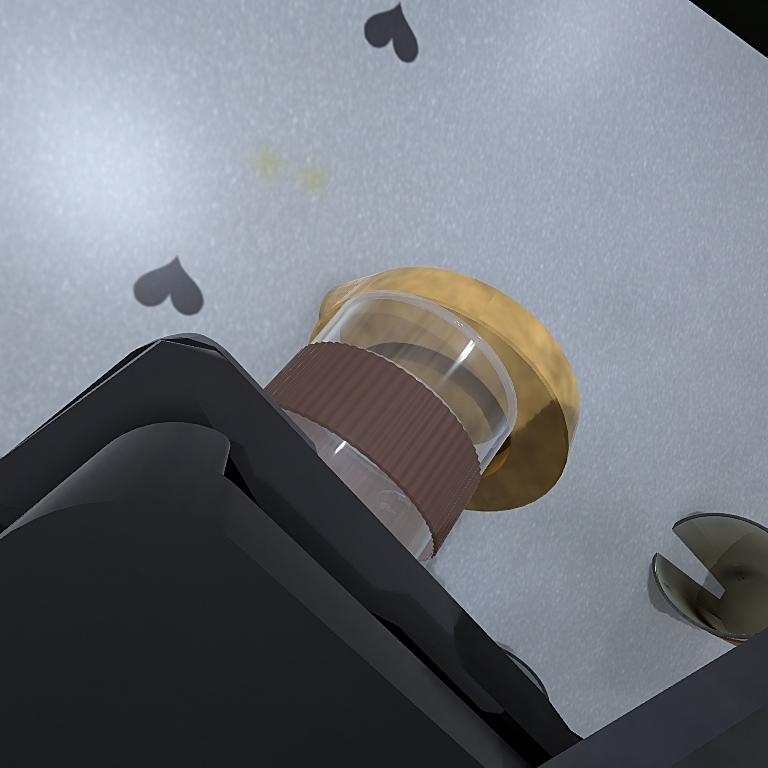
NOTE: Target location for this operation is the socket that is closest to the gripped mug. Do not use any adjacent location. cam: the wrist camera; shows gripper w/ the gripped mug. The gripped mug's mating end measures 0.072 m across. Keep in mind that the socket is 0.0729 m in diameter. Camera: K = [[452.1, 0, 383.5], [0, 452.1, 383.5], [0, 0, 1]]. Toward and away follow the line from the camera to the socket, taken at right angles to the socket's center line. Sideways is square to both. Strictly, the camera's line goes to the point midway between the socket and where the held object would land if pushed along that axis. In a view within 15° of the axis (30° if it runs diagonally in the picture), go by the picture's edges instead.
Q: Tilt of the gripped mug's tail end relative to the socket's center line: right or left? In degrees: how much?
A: left, 1.8 degrees

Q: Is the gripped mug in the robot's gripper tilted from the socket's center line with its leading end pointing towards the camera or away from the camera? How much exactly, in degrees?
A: towards, 7.7 degrees

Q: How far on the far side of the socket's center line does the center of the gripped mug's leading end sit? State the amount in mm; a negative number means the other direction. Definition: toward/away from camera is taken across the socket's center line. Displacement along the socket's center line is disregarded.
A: -27.5

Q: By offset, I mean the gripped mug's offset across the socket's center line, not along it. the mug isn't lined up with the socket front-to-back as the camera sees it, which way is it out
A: forward, toward the camera
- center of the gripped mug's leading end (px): [418, 377]
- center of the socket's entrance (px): [421, 418]
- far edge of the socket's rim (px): [392, 457]
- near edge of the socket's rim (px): [460, 364]
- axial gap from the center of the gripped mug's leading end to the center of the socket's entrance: 7.5 mm
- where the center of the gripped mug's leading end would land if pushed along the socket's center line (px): [427, 364]
